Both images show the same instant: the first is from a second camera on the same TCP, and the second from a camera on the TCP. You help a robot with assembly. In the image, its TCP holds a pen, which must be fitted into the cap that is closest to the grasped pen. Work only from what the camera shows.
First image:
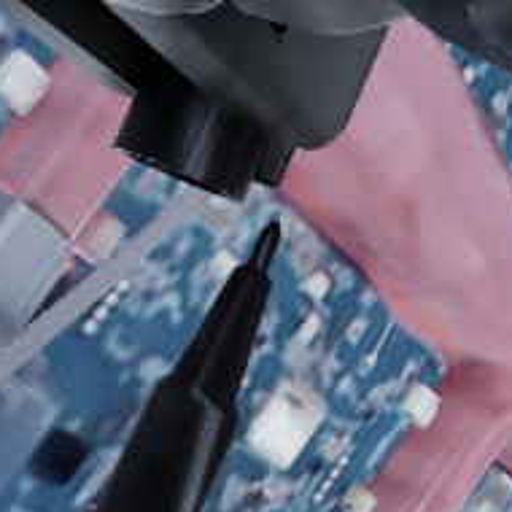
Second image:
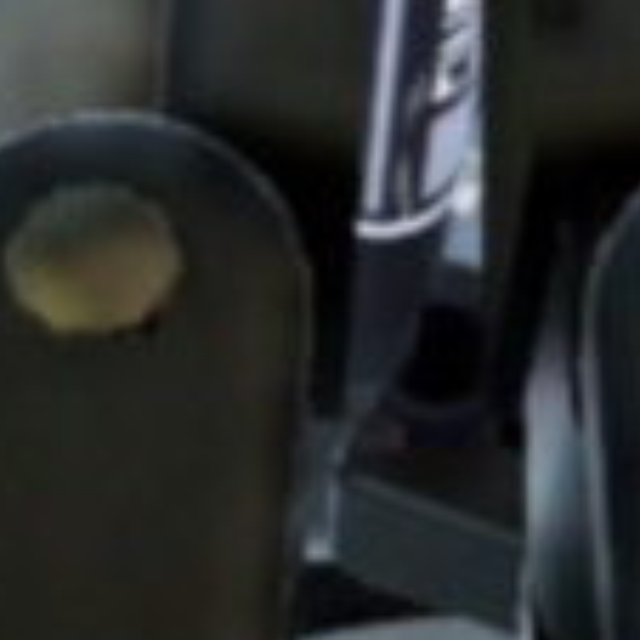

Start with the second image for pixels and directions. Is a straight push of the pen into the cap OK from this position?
Not yet. Shift the pen 6 mm to the right and 6 mm further from the camera. Then push it straight in.
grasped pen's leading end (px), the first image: (277, 220)
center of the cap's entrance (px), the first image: (177, 174)
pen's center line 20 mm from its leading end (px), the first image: (172, 457)
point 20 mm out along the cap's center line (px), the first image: (73, 414)
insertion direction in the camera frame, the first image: [0.40, -0.92, -0.02]
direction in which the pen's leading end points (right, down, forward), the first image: [0.41, -0.91, -0.01]
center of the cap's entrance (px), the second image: (437, 353)
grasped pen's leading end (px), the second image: (349, 421)
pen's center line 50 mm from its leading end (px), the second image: (388, 74)
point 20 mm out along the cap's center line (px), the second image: (455, 231)
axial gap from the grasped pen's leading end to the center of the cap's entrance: 0 mm
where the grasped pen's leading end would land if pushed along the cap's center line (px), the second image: (349, 422)
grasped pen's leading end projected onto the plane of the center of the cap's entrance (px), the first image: (278, 218)
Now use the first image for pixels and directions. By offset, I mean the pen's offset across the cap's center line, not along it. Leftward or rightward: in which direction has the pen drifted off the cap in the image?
Rightward
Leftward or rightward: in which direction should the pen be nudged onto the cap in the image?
Leftward
